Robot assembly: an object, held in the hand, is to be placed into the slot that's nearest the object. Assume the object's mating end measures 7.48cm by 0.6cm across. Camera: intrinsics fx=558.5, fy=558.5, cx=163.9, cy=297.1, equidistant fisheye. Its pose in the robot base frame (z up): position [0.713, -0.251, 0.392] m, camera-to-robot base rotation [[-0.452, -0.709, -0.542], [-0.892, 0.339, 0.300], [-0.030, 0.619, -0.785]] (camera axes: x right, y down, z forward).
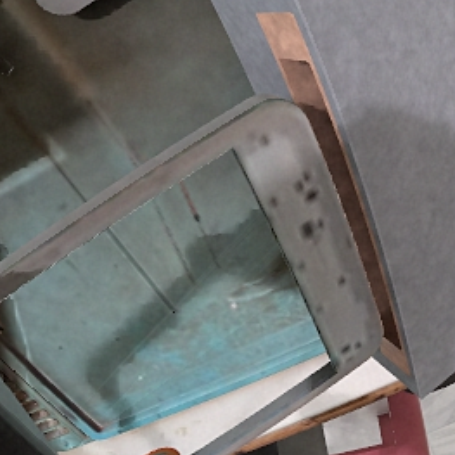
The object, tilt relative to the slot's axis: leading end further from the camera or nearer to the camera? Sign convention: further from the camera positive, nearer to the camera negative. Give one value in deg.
-3.6

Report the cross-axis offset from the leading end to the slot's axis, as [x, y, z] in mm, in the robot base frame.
[0.5, 0.0, 0.1]

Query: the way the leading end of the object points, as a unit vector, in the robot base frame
[0.03, -0.93, -0.36]

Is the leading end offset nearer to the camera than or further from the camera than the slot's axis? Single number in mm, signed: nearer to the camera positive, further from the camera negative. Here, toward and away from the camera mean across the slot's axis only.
-0.4

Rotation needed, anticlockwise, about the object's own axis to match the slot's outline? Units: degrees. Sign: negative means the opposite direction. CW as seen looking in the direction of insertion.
1.2

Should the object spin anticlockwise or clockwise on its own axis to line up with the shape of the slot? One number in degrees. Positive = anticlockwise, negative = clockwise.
1.2

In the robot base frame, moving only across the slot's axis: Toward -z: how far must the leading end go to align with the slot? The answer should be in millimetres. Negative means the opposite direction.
-0.1

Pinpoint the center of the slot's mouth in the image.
(354, 223)

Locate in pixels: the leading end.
(346, 231)

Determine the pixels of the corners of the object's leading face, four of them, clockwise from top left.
(284, 93), (300, 98), (387, 336), (373, 324)

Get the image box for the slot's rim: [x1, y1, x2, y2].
[278, 57, 402, 351]

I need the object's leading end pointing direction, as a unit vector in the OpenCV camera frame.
[0.83, -0.56, -0.02]

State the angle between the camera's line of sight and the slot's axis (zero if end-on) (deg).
66.9 deg

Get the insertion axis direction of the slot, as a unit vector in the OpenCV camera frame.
[0.83, -0.56, 0.05]

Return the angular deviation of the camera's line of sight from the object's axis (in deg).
71.6 deg

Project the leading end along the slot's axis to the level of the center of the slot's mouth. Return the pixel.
(354, 225)

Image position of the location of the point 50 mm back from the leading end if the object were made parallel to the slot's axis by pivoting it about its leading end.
(158, 362)
